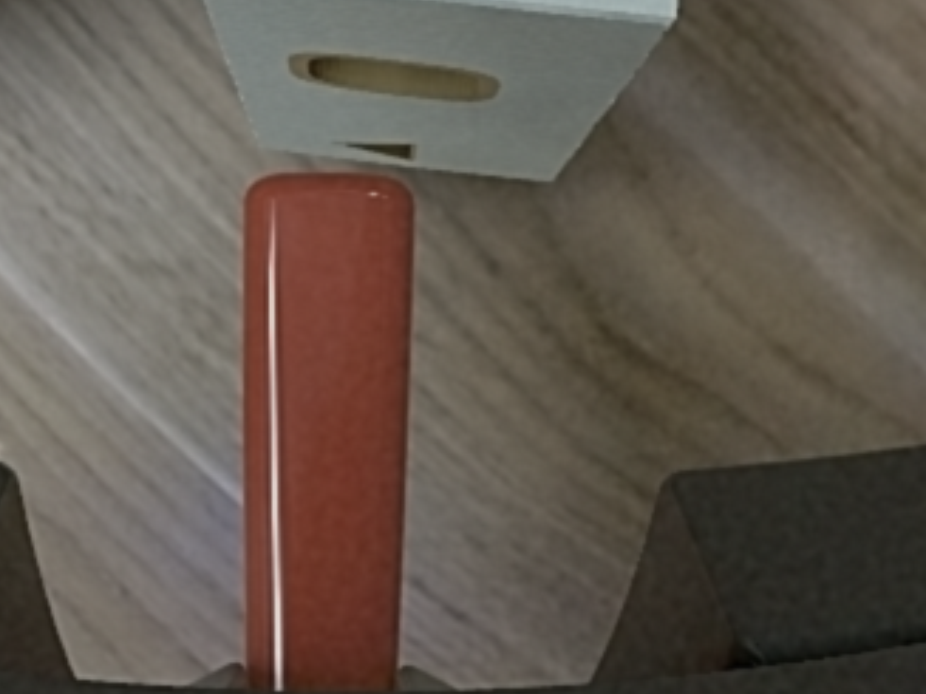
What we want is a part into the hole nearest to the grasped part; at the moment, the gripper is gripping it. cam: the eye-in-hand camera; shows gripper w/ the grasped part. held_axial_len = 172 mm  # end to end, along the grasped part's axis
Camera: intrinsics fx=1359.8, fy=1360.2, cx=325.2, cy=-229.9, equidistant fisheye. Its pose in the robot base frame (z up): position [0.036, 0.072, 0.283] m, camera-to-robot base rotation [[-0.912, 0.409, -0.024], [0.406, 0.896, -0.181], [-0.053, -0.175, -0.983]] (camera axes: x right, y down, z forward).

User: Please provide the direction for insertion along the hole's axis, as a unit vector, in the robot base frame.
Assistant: [-0.50, -0.82, -0.29]

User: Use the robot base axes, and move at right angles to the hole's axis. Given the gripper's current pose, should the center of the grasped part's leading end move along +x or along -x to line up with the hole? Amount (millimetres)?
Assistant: 5.0 mm -x

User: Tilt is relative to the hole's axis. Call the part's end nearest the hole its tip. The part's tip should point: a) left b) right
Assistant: b

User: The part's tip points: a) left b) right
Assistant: a

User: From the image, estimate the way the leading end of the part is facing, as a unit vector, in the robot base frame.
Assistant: [-0.38, -0.86, -0.33]

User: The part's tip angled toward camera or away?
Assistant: away

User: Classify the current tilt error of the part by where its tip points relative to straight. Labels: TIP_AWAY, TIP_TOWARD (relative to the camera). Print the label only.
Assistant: TIP_AWAY

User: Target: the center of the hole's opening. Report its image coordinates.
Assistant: (393, 78)

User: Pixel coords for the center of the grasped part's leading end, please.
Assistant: (330, 175)

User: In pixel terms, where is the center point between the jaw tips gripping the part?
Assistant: (313, 693)

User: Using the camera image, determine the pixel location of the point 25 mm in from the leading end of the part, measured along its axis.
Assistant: (327, 384)

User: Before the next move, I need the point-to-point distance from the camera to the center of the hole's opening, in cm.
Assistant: 16.6 cm

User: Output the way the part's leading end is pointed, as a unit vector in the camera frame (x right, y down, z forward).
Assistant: [0.02, -0.87, 0.49]

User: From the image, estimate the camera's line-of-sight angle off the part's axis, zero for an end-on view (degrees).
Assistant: 78

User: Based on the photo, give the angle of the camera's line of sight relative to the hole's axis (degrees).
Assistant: 76

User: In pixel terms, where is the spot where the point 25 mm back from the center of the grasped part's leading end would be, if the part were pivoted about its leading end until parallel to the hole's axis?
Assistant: (300, 383)

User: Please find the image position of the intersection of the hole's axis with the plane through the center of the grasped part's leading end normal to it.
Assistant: (379, 182)

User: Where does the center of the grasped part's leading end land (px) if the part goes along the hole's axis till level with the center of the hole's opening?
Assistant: (344, 71)
